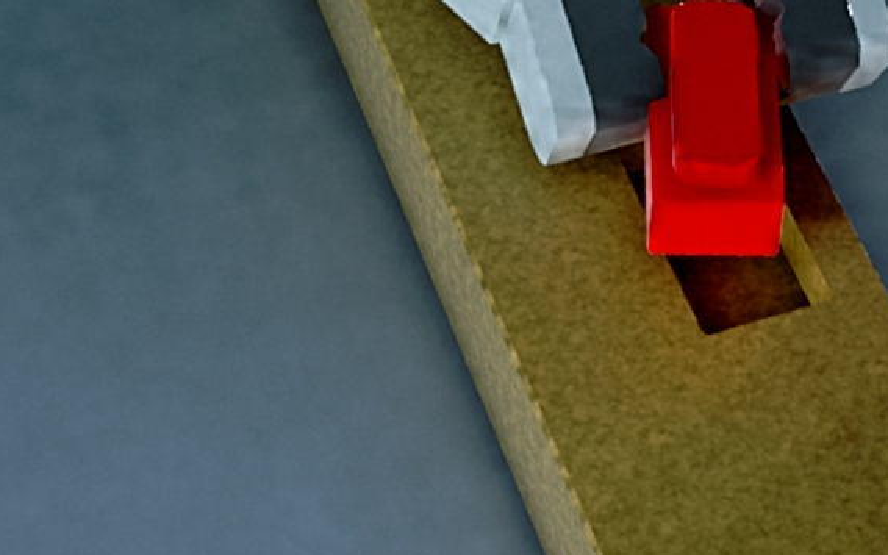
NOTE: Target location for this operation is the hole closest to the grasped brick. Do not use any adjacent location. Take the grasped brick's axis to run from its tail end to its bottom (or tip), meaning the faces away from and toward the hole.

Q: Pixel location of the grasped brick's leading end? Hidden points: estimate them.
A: [708, 154]
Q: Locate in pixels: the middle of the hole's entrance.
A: [720, 216]
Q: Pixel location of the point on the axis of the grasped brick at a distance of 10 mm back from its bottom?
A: [714, 102]
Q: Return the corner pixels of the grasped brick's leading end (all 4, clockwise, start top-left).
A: [642, 58], [767, 61], [778, 256], [647, 254]
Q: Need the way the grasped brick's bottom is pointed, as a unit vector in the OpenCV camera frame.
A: [-0.08, 0.56, 0.82]
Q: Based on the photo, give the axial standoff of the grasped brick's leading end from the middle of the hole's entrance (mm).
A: 8
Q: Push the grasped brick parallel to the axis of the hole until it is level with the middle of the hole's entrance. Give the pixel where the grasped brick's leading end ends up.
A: [704, 195]
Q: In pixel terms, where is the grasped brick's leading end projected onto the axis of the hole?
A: [725, 176]
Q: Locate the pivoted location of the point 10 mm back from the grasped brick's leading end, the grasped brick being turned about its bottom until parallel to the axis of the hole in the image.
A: [714, 102]
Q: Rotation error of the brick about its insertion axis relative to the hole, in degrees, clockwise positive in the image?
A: +20.0
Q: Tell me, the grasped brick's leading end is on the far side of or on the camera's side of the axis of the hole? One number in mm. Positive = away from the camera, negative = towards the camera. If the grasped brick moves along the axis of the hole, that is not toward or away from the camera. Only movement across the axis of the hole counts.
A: 3
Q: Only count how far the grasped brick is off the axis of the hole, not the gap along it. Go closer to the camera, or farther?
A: Closer.
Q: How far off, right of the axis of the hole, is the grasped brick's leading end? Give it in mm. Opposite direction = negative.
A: -2
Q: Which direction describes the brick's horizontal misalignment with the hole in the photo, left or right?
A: Left
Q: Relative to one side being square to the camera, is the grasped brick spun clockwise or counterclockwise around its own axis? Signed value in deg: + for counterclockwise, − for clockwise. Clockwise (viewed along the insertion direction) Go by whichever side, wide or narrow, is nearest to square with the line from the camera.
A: 6.3
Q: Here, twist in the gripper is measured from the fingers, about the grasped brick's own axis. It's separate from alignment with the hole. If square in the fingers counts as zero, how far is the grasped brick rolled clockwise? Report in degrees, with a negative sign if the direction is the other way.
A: 18.9
